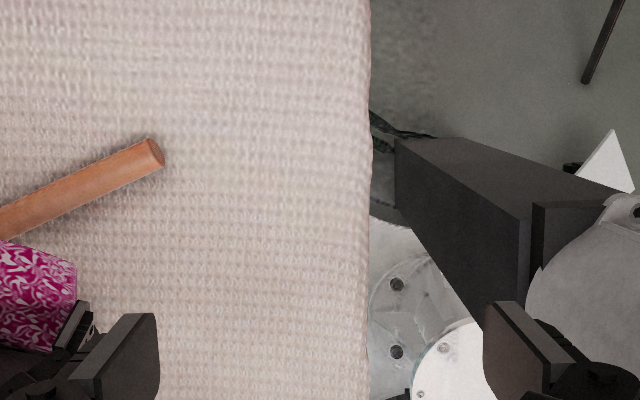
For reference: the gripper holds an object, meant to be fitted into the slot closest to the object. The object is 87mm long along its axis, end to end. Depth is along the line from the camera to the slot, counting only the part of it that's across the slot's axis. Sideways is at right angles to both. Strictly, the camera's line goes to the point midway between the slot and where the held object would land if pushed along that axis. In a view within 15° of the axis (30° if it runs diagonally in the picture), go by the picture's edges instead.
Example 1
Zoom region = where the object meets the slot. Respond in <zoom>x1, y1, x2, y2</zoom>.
<zoom>0, 200, 200, 400</zoom>
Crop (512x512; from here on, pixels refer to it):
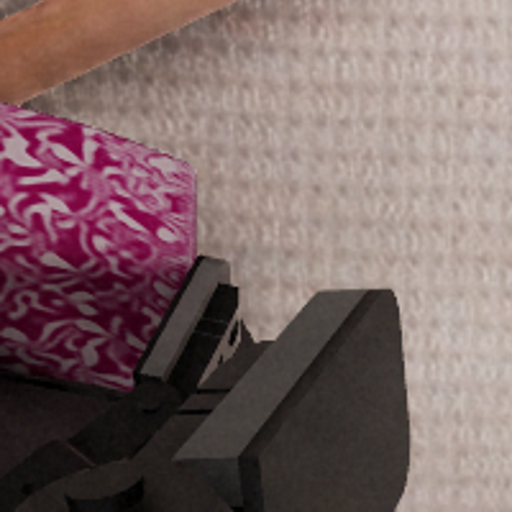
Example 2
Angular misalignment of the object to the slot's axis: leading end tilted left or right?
Right
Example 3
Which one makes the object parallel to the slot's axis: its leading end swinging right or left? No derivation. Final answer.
Left
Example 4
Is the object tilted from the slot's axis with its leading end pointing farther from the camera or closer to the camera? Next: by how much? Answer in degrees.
Farther, 17 deg
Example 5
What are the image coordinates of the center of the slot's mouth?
(85, 392)
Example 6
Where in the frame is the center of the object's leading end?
(86, 387)
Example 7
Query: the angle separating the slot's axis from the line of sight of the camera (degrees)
60 deg
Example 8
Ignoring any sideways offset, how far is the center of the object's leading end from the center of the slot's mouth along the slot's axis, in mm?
2.0 mm
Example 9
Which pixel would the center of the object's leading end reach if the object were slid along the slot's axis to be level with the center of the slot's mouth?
(85, 393)
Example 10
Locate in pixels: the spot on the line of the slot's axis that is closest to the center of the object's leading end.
(86, 385)
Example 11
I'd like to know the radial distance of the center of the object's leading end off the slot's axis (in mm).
0.7 mm
